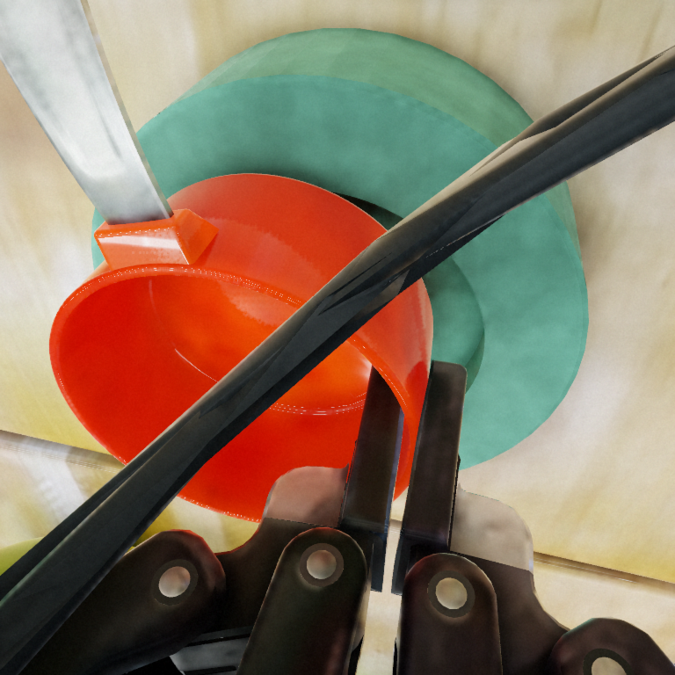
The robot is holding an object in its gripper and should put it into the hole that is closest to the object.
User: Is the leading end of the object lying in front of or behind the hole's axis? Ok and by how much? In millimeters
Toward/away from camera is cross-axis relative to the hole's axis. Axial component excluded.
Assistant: in front, 3.9 mm

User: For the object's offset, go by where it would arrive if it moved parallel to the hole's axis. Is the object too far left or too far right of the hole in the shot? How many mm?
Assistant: Left, 11.0 mm
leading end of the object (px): (282, 311)
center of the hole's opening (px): (321, 334)
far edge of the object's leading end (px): (249, 397)
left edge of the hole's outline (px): (174, 271)
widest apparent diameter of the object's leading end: 306 px
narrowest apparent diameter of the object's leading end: 222 px
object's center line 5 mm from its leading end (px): (275, 324)
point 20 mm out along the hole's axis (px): (299, 393)
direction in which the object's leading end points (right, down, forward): [0.22, -0.66, 0.72]
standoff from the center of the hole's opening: 2.0 mm
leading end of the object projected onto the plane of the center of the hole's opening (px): (284, 305)
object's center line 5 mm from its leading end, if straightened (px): (275, 324)
